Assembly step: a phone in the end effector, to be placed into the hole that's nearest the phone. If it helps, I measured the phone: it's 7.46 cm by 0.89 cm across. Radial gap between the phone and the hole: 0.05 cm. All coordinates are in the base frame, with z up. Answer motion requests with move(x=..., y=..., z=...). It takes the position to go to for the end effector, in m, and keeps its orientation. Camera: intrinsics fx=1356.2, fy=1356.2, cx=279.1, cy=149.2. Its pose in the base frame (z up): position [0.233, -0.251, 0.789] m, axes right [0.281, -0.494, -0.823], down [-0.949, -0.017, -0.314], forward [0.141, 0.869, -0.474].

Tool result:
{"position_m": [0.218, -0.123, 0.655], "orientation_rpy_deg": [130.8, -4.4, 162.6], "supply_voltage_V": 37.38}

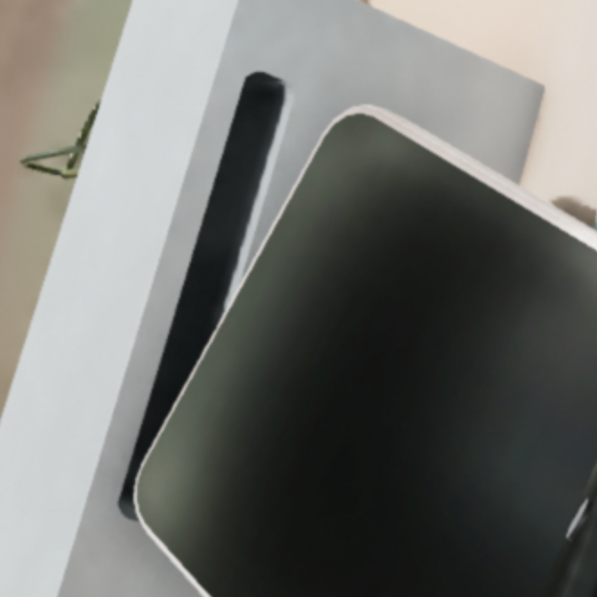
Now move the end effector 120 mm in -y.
move(x=0.218, y=-0.243, z=0.655)
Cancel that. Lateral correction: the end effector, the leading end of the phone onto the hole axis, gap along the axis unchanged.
move(x=0.218, y=-0.123, z=0.655)
